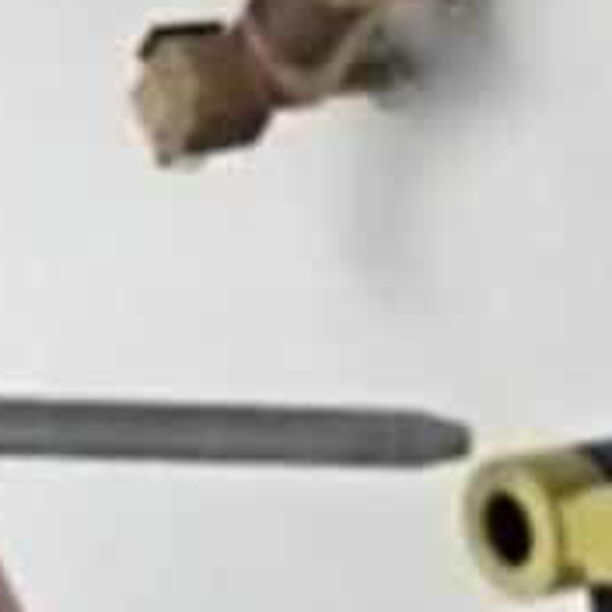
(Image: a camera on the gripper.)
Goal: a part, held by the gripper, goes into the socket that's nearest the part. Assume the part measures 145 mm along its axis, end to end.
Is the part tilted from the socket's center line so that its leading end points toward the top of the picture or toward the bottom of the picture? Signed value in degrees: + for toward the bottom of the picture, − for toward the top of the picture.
12.5

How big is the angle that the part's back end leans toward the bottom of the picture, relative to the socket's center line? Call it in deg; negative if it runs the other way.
-12.5

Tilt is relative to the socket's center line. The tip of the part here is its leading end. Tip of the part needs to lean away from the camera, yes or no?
Yes

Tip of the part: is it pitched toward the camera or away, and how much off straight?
Toward, 20.3°

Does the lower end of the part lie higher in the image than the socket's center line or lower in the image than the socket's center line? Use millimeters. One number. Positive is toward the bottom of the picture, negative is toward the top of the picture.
-9

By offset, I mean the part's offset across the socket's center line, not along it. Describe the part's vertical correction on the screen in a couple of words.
Move it down

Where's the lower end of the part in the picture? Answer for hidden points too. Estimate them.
[467, 441]

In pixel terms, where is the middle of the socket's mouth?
[506, 529]

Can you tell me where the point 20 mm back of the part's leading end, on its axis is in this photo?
[257, 434]

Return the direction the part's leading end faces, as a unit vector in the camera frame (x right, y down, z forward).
[1.00, 0.03, -0.04]

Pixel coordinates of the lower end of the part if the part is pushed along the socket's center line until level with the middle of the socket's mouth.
[495, 436]

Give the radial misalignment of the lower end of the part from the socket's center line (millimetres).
9
